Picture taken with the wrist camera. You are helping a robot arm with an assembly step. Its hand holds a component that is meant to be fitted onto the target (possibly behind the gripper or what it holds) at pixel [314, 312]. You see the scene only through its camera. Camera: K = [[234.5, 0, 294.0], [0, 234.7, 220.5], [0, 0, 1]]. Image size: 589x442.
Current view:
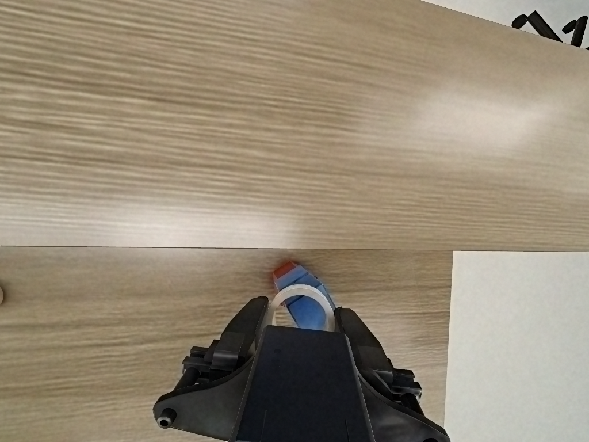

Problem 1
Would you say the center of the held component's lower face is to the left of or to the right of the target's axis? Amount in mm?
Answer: 12 mm left
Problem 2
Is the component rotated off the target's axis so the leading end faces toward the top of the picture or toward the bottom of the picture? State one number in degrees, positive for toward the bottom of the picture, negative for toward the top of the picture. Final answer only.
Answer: 7
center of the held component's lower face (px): [300, 316]
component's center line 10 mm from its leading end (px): [300, 321]
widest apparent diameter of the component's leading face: 66 px
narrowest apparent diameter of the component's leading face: 63 px
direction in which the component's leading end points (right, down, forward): [0.03, 0.12, 0.99]
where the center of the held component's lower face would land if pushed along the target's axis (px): [298, 312]
